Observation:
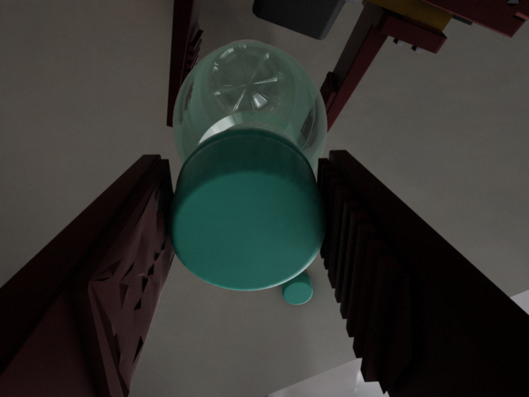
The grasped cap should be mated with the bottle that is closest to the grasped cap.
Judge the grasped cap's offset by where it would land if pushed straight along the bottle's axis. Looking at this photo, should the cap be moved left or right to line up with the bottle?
It should be moved right.
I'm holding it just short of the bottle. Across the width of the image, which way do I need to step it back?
To the right.
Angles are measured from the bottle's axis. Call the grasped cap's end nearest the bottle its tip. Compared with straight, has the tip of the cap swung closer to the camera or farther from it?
closer
